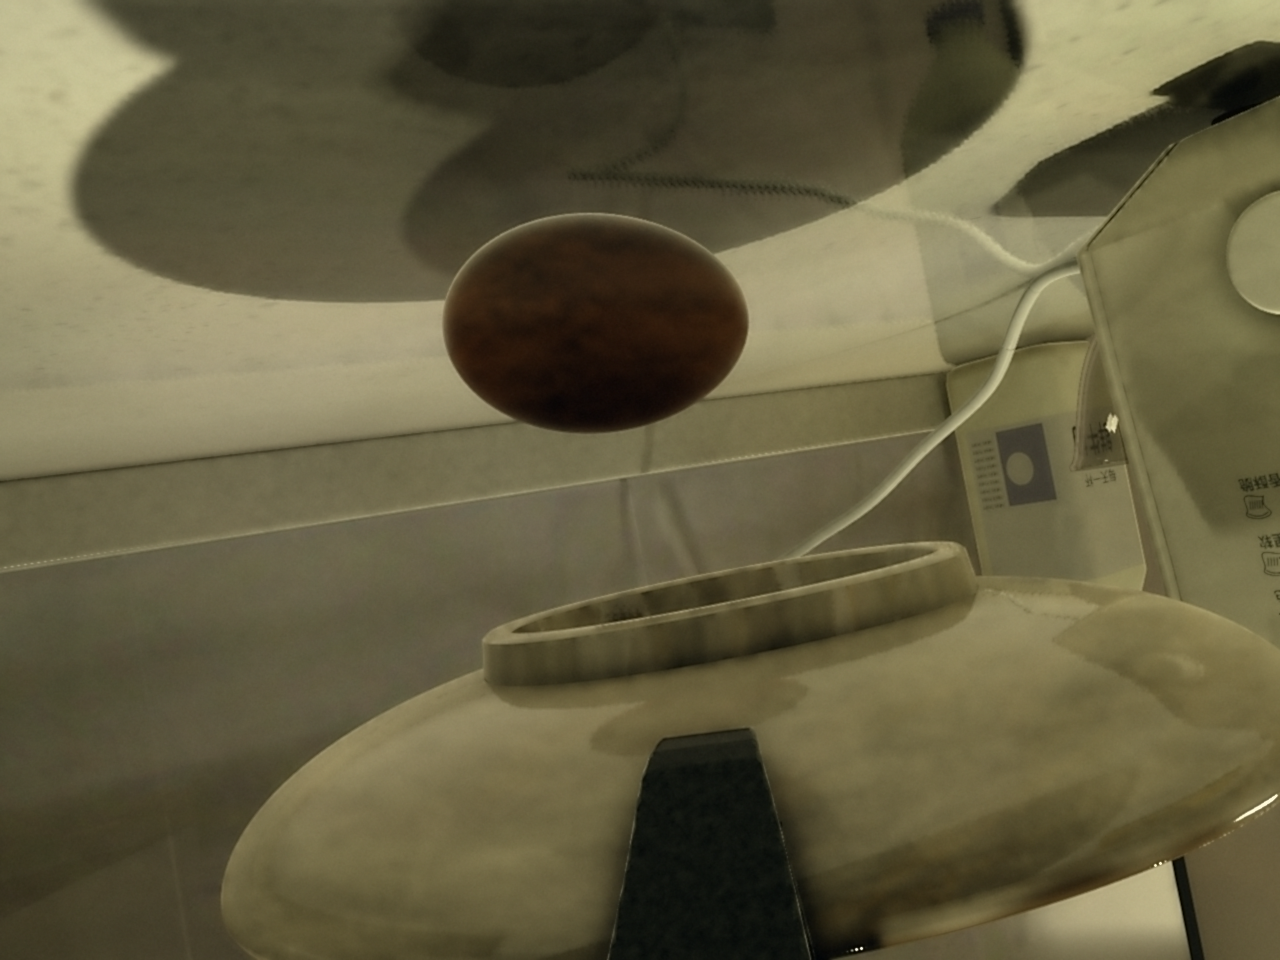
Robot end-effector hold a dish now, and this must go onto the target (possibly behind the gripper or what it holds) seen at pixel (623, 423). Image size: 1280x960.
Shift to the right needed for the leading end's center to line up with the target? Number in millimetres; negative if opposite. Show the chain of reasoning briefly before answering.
Leading end at (722, 583), target at (623, 423)
Gap along the axis ≈ 33.2 mm
Pushed straight on, it lands at (689, 403)
Its miss has a component of 68.4 px to the right
Scale that way ≈ 5.31 px/mm
Offset = 68.4 / 5.31 = 12.9 mm
=> -12.9
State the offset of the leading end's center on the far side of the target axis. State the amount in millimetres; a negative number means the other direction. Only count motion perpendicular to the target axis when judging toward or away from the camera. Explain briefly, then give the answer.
Leading end at (722, 583), target at (623, 423)
Gap along the axis ≈ 33.2 mm
Pushed straight on, it lands at (689, 403)
Its miss has a component of 7.0 px nearer to the camera
Scale that way ≈ 0.53 px/mm
Offset = 7.0 / 0.53 = 13.2 mm
=> -13.2
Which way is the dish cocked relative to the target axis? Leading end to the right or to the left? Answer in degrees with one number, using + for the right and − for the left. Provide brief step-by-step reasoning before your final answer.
Leading end at (722, 583)
20 mm back along its center line: (744, 693)
If it were straight, that would be at (742, 693)
The difference has a component of 1.8 px to the right
At about 5.56 px/mm, that's 1.8 / 5.56 = 0.3 mm
Its tail end leans asin(0.3 / 20) = 1° that way, so its leading end points to the left
=> -1
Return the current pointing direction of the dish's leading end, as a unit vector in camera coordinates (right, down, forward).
[-0.19, -0.98, 0.04]
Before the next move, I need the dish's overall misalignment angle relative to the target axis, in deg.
1 degree
